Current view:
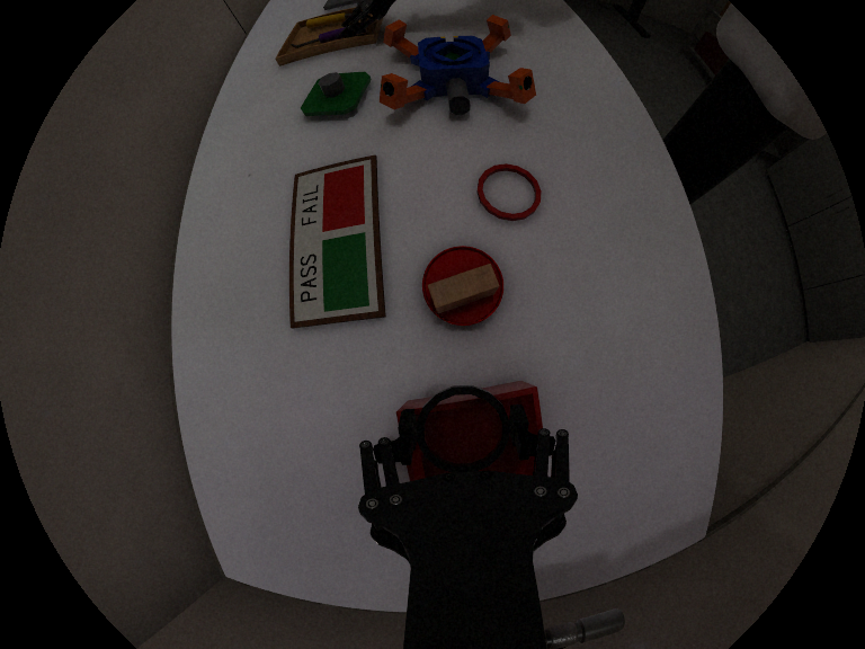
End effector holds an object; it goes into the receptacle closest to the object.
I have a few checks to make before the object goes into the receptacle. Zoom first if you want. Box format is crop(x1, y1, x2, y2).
crop(240, 240, 620, 620)
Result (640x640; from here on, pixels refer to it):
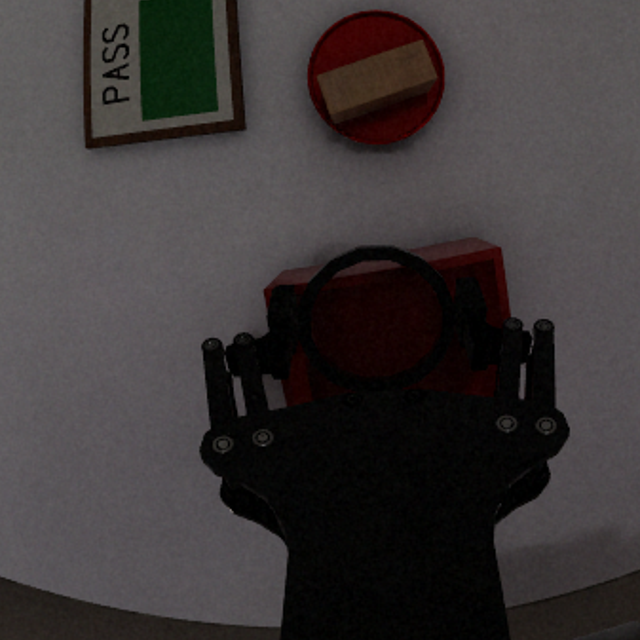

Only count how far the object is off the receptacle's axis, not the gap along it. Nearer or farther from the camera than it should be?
nearer
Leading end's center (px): [376, 319]
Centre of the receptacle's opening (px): [401, 383]
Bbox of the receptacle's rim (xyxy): [273, 257, 515, 485]
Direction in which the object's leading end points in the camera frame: [0.07, 0.02, 1.00]
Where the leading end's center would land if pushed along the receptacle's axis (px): [375, 315]
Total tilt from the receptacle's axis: 4.4°
